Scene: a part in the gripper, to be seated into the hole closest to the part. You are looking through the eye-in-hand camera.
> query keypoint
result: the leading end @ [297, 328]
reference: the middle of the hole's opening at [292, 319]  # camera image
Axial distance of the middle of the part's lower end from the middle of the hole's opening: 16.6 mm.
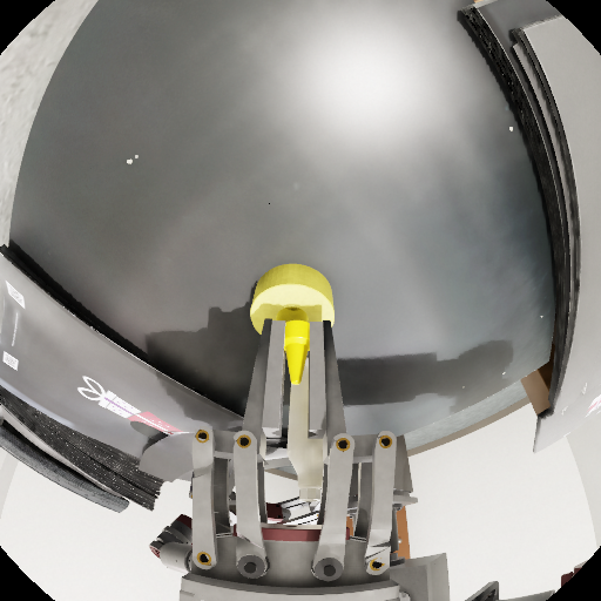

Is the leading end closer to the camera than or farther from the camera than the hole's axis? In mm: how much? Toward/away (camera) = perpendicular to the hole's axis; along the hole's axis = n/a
closer, 8.1 mm
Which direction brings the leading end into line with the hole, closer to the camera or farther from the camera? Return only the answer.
farther
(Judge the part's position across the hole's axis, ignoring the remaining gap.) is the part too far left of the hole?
no
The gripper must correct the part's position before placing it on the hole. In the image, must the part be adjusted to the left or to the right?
To the left
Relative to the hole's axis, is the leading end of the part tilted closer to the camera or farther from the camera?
closer
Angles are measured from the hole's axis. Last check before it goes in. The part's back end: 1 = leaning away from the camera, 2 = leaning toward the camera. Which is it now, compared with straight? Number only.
1
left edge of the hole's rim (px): [276, 318]
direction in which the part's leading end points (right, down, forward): [0.02, -0.80, 0.60]
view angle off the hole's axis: 43°
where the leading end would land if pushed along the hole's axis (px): [298, 310]
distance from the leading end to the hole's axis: 8.9 mm
